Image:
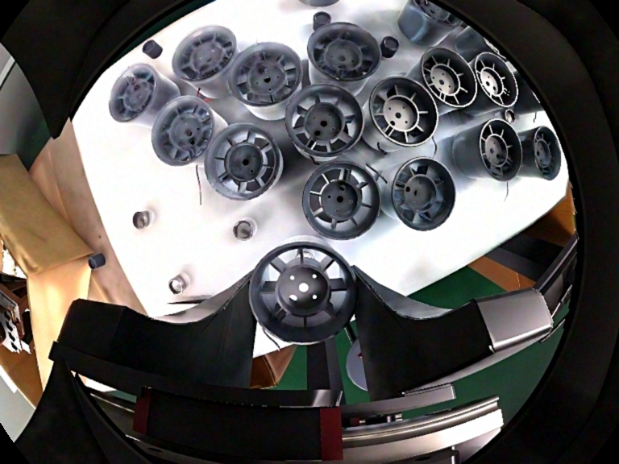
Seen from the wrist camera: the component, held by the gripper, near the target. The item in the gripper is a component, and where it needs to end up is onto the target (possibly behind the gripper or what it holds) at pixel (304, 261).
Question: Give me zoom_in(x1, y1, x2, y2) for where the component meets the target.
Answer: zoom_in(240, 210, 350, 320)
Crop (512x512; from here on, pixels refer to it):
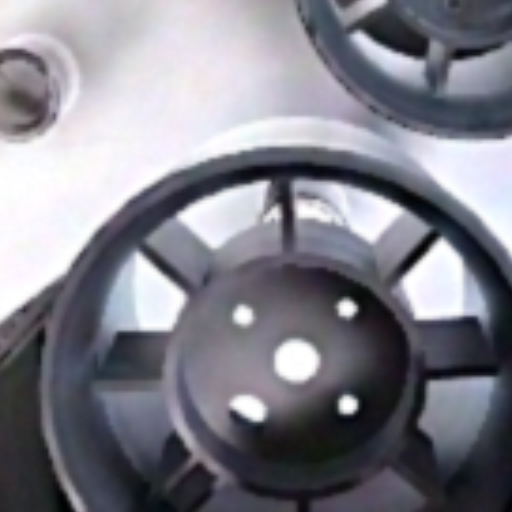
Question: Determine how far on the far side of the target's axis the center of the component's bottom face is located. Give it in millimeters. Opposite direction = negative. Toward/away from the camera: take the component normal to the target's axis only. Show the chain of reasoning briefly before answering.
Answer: Leading end at [298, 290], target at [302, 240]
Gap along the axis ≈ 41.3 mm
Pushed straight on, it lands at [300, 210]
Its miss has a component of 29.9 px nearer to the camera
Scale that way ≈ 5.19 px/mm
Offset = 29.9 / 5.19 = 5.8 mm
Final answer: -5.8
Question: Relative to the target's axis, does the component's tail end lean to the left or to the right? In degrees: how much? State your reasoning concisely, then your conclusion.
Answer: Leading end at [298, 290]
50 mm back along its center line: [294, 407]
If it were straight, that would be at [295, 450]
The difference has a component of 1.3 px to the left
At about 9.25 px/mm, that's 1.3 / 9.25 = 0.1 mm
Its tail end leans asin(0.1 / 50) = 0° that way
Final answer: 0 degrees
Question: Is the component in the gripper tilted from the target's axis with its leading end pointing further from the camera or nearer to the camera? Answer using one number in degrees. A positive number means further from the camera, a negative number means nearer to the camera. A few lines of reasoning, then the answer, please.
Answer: If it were straight, the component would be seen about 21° from end-on
It's seen about 15° from end-on
Its tail end leans 21 - 15 = 6° nearer to the camera, so its leading end points further from the camera
Final answer: 6
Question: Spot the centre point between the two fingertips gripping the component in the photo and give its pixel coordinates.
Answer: [295, 257]
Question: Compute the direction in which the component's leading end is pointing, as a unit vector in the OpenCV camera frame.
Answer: [-0.01, -0.09, 1.00]
